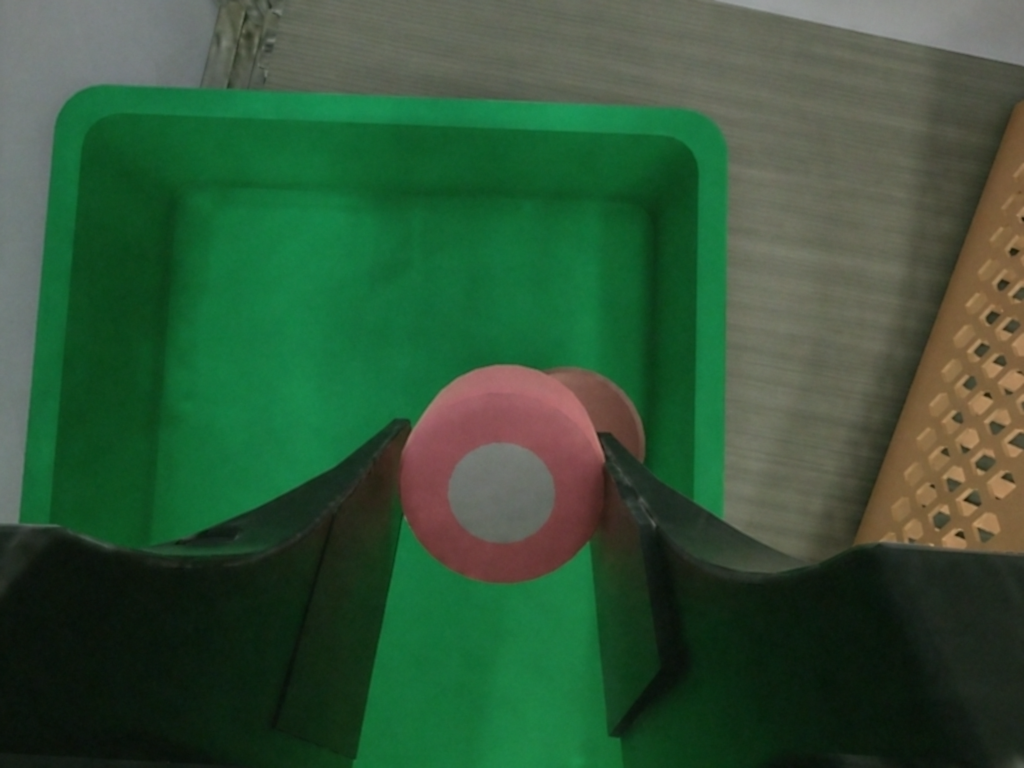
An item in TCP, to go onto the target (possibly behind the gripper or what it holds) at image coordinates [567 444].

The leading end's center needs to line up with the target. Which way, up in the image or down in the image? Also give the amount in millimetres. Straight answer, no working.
2 mm up
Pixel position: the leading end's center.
(506, 453)
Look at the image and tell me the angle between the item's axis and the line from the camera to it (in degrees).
19
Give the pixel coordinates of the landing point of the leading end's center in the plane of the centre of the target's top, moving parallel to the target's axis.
(506, 451)
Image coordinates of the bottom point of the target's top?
(567, 525)
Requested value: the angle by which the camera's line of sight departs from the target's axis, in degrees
6
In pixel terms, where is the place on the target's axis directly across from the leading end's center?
(571, 446)
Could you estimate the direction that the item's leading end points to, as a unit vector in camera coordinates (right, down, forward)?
[0.03, -0.21, 0.98]
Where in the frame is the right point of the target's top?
(645, 444)
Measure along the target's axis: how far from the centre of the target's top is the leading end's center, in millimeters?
Can't tell exactly from nearly end-on: probably 0 to 15 mm. A look from the side would help.
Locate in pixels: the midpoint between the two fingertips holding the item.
(506, 419)
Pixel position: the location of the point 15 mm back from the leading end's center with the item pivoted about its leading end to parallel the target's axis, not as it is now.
(506, 457)
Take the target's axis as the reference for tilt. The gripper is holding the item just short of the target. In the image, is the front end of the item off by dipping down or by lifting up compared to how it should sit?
up
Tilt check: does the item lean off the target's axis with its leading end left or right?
right
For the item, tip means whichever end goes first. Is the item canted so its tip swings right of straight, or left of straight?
Right
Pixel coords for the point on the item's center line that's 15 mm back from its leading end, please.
(503, 476)
